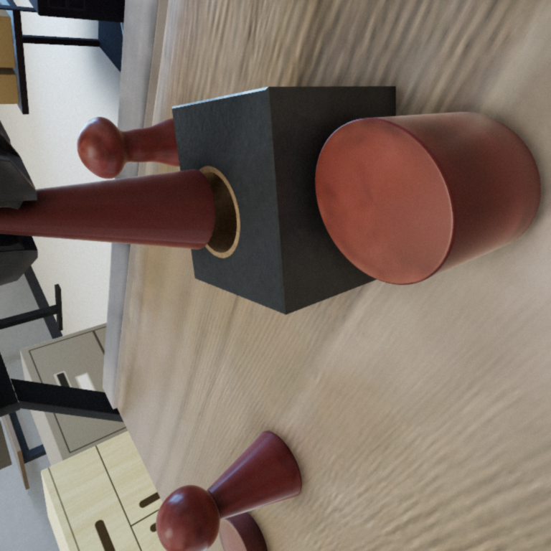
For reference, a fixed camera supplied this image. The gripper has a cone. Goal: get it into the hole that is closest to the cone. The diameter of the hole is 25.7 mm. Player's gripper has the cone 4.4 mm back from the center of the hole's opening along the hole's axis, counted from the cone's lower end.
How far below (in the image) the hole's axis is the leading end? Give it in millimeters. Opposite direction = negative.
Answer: -2.0
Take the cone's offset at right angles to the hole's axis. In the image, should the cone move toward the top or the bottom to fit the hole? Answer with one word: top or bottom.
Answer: bottom
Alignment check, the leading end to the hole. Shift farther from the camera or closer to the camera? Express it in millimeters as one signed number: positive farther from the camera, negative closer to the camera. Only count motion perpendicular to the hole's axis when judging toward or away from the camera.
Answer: -3.0
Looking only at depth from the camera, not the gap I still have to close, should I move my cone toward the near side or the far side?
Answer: Toward the near side.
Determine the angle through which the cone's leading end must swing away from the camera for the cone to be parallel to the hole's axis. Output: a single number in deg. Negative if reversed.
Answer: -1
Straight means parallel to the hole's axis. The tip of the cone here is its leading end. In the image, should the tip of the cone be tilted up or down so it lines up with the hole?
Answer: up
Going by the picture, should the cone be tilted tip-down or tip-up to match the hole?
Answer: tip-up
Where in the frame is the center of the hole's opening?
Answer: [213, 213]
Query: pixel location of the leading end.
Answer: [195, 209]
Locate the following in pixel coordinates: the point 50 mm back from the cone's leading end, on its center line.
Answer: [15, 213]
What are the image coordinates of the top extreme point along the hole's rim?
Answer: [205, 172]
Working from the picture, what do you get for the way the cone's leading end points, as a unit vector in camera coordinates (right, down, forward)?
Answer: [0.79, -0.11, 0.61]
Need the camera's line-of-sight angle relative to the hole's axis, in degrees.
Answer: 60 degrees
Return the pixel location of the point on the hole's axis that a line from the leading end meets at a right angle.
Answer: [201, 215]
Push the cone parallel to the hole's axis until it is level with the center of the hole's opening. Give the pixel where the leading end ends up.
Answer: [207, 207]
